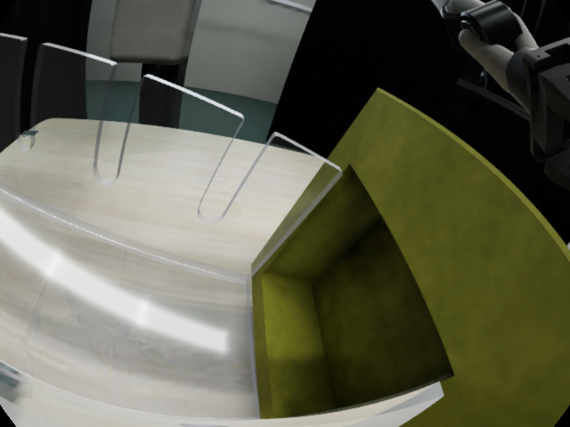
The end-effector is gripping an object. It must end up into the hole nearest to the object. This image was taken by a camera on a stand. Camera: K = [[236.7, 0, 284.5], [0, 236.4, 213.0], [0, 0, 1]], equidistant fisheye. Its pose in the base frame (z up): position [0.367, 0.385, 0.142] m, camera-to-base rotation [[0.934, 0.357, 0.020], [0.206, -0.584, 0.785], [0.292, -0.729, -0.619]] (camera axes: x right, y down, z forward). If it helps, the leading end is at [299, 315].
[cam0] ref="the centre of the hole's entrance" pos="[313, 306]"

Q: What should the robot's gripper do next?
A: Tilt the object's tail end 4 degrees away from the camera, pivoting on its leading end. Move the object 3.3 mm up in the image and 1.2 mm away from the camera. Then guide it straight in.

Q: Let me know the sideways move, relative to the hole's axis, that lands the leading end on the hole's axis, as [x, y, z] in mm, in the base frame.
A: [-1.0, 3.4, 0.5]

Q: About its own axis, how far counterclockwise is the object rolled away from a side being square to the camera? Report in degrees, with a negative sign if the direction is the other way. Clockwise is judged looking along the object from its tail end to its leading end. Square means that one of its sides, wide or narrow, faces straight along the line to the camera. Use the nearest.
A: 28

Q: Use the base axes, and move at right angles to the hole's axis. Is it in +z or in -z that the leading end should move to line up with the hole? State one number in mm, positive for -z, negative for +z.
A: -0.5

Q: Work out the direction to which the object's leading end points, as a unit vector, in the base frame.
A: [0.90, 0.33, -0.27]

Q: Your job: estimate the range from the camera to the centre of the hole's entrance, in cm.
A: 7.8 cm

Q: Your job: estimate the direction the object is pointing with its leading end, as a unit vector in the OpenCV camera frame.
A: [0.83, 0.33, 0.45]

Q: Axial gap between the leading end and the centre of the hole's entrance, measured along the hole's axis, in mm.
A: 5.7 mm

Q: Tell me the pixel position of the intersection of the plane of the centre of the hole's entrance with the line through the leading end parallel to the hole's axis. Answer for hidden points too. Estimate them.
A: [314, 316]
